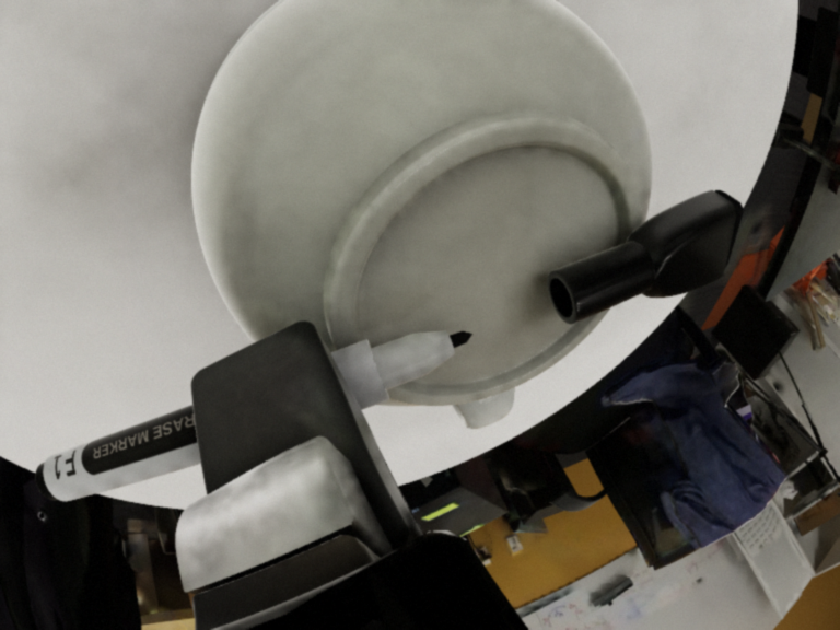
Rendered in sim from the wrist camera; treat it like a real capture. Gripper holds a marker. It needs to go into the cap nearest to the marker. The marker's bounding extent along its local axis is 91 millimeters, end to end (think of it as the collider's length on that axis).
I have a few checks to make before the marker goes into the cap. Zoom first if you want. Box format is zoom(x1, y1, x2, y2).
zoom(320, 170, 690, 540)
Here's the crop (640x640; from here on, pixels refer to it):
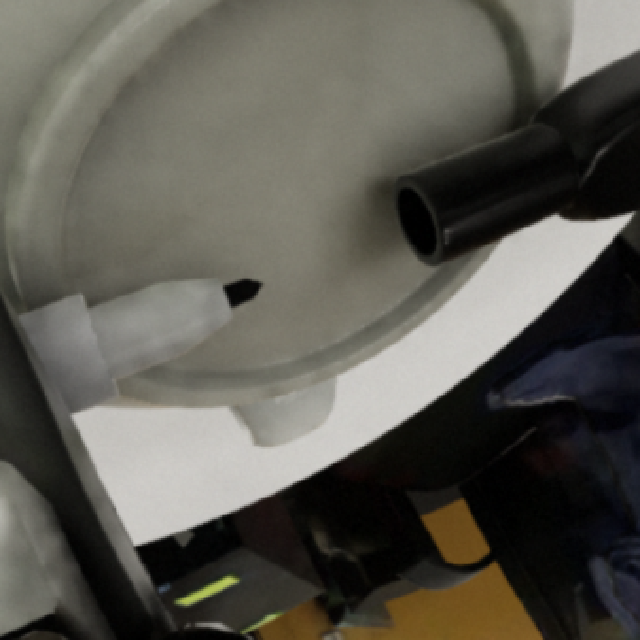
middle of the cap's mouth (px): x=416, y=221
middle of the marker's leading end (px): x=264, y=283
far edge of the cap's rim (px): x=403, y=227
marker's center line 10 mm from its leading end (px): x=162, y=321
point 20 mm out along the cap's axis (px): x=236, y=292
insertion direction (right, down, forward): [0.93, -0.35, 0.10]
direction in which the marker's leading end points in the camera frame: [0.93, -0.34, 0.11]
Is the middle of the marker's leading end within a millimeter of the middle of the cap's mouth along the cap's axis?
no
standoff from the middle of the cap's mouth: 17.7 mm
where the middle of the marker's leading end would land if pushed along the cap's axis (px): x=426, y=218
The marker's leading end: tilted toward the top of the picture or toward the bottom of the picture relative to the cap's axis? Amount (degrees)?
0°
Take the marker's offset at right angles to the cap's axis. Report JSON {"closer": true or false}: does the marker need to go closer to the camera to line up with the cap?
{"closer": false}
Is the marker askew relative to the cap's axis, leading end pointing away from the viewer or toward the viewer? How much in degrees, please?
1° away
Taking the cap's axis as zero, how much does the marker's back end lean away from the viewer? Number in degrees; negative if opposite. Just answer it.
-1
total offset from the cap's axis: 2.5 mm
